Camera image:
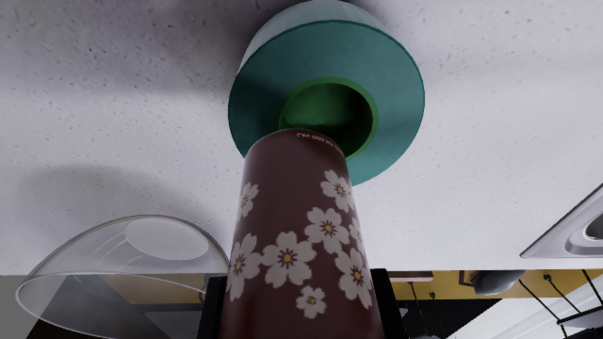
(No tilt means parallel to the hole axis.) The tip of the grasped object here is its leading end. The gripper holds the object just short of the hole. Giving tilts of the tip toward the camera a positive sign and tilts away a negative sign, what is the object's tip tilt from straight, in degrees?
+6°
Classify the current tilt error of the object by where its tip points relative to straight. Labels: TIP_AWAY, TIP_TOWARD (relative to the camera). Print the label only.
TIP_TOWARD
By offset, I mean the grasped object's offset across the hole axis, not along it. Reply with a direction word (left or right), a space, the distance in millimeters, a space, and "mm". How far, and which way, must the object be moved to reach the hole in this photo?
right 20 mm
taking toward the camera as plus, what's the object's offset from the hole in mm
-7 mm
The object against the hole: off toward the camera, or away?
away
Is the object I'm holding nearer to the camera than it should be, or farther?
It's farther than it should be.
